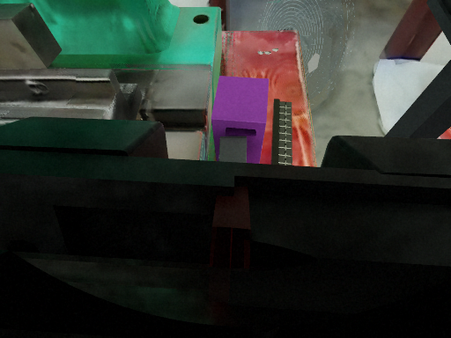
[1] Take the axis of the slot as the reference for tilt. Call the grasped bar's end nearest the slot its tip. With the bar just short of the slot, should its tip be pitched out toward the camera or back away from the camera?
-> Back away from the camera
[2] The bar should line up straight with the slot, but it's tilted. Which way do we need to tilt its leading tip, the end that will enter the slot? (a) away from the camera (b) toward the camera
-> a
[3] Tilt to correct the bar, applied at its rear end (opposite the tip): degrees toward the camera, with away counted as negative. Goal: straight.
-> 14°
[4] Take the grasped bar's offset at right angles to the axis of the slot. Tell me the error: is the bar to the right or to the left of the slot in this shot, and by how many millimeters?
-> To the left, 4.0 millimeters
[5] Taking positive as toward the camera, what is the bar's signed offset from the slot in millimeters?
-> -4.3 mm
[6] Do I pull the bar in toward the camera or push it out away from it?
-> Pull it in toward the camera, 4.3 mm.
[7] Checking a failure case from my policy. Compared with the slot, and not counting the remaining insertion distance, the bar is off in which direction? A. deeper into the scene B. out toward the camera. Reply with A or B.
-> A
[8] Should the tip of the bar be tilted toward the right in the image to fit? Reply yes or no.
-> yes
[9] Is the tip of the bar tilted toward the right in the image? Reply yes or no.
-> no
